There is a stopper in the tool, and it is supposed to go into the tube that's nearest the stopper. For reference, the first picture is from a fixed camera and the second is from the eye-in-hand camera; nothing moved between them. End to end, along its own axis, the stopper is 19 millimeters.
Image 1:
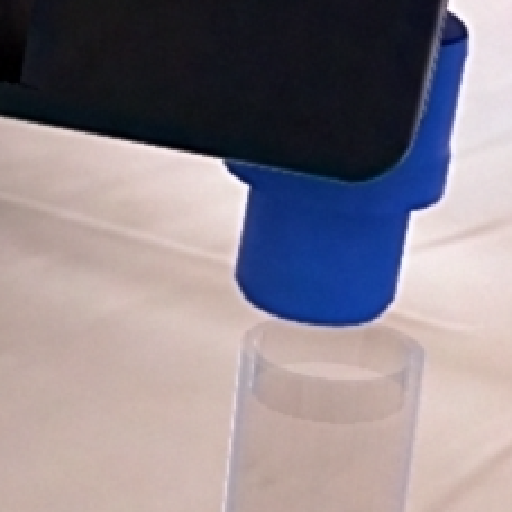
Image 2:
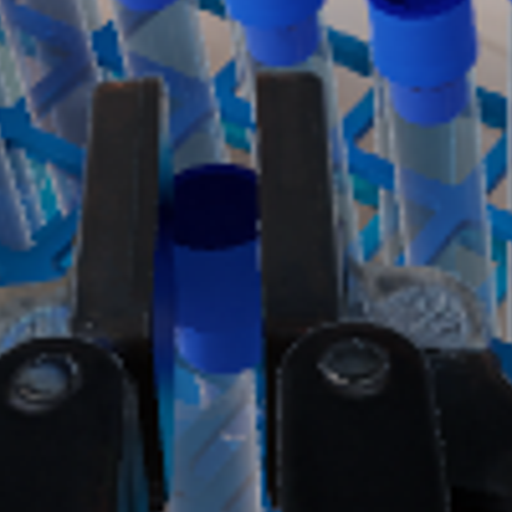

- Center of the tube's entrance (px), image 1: (334, 349)
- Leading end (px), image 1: (312, 299)
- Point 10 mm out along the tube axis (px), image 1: (350, 203)
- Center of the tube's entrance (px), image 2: (195, 365)
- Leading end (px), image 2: (226, 344)
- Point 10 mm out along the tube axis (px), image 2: (189, 299)
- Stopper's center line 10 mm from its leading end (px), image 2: (220, 272)
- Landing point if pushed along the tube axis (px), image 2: (228, 374)
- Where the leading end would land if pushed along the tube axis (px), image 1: (305, 367)

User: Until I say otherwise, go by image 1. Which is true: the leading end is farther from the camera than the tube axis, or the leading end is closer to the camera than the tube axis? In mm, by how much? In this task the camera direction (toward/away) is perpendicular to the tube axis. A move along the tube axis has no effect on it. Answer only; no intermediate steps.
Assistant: 3.4 mm closer

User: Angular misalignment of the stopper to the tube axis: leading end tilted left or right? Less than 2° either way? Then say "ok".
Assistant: Left

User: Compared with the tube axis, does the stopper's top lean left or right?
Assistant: Right

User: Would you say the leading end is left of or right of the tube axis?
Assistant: Left

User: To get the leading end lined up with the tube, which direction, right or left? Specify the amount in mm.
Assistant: 1.6 mm right

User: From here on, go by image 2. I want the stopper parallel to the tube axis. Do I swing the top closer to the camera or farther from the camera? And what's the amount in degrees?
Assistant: 3.6° closer

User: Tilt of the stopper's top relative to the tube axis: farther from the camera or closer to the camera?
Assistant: Farther
